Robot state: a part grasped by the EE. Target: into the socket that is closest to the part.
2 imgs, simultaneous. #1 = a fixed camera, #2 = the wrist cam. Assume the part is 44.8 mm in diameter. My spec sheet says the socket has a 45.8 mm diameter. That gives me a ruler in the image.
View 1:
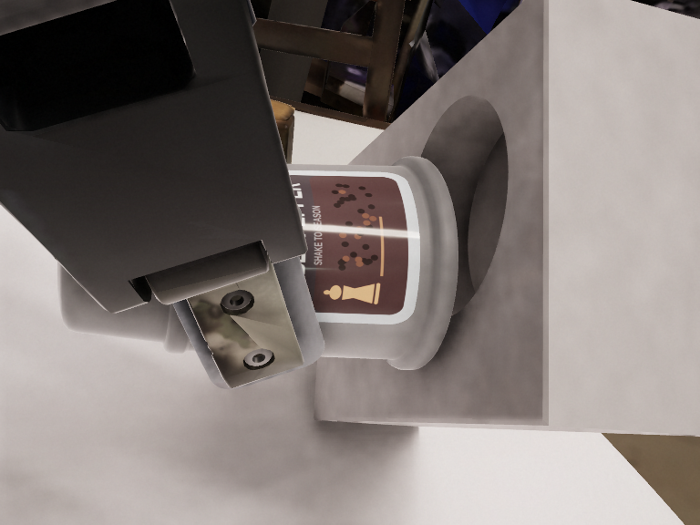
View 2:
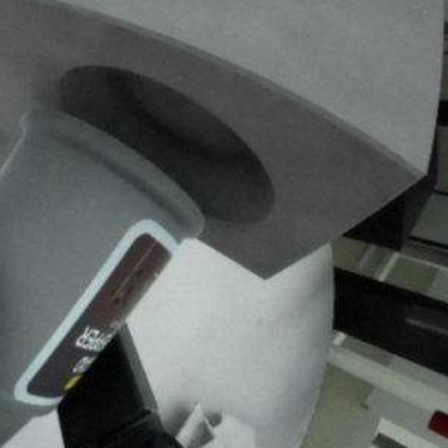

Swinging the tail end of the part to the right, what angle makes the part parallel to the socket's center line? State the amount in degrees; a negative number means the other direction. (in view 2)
1
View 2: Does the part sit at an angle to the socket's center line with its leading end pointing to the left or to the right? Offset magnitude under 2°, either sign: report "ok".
ok
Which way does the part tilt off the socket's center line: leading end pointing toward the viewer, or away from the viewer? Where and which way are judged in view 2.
toward
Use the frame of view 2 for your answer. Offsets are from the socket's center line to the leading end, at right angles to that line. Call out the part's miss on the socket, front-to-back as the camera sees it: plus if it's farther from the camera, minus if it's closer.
+12.7 mm
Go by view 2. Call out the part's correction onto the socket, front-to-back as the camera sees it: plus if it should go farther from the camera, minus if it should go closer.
-12.7 mm
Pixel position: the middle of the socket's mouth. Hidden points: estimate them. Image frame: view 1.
(450, 207)
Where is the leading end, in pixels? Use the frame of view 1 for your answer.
(415, 263)
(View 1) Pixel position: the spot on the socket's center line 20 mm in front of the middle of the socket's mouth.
(358, 192)
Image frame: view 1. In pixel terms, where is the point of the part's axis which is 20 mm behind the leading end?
(324, 260)
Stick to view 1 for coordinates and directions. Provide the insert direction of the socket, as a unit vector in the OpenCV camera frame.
[0.94, 0.12, 0.31]
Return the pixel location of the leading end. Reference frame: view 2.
(116, 167)
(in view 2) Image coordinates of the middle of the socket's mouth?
(161, 153)
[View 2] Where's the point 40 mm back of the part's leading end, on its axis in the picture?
(11, 319)
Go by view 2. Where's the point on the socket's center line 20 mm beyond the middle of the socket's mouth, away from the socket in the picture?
(103, 244)
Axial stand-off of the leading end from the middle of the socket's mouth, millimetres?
3.2 mm
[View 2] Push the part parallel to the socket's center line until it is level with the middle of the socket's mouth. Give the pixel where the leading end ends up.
(124, 155)
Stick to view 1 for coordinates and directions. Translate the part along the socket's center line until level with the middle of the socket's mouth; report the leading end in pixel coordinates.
(429, 265)
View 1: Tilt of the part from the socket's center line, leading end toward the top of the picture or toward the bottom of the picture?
up
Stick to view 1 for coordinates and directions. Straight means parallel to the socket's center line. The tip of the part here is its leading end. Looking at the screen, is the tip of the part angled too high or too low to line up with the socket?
Too high
